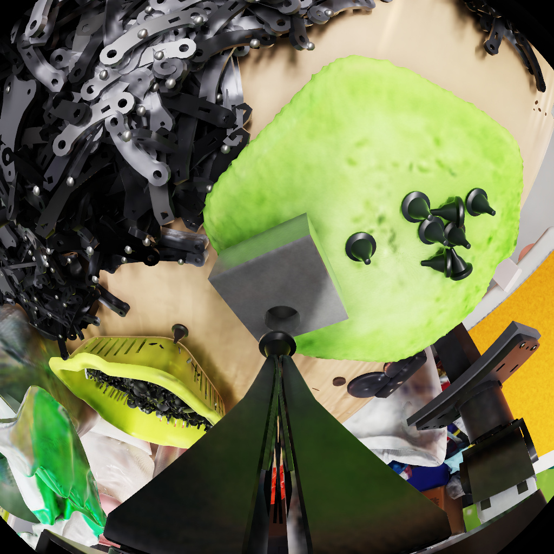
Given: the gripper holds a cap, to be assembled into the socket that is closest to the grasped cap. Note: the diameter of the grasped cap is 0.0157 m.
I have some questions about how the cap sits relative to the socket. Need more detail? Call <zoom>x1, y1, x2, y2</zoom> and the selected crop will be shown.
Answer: <zoom>220, 290, 320, 390</zoom>
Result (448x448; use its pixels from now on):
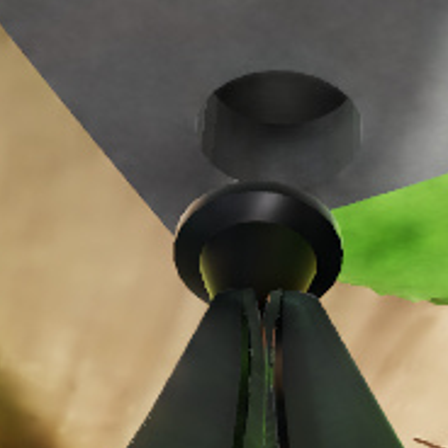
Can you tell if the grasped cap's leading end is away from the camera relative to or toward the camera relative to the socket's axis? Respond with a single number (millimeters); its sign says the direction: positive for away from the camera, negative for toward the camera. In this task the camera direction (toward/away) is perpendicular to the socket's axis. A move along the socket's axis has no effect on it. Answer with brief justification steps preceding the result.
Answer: Leading end at [258, 239], socket at [279, 133]
Gap along the axis ≈ 14.5 mm
Pushed straight in, it lands at [264, 133]
Its miss has a component of 0.7 px away from the camera
Scale that way ≈ 6.82 px/mm
Offset = 0.7 / 6.82 = 0.1 mm
So: 0.1
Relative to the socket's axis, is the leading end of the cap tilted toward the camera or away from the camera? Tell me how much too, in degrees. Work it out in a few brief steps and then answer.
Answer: If it were straight, the cap would be seen about 50° from end-on
It's seen about 40° from end-on
Its back end leans 50 - 40 = 10° toward the camera, so its leading end points away from the camera
So: Away, 10 deg
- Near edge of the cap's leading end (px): [261, 173]
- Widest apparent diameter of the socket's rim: 168 px
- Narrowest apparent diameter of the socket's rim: 119 px
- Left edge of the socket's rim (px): [195, 128]
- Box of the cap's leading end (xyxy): [175, 173, 342, 298]
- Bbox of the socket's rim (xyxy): [195, 70, 363, 189]
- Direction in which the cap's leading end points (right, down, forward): [0.03, -0.43, 0.90]
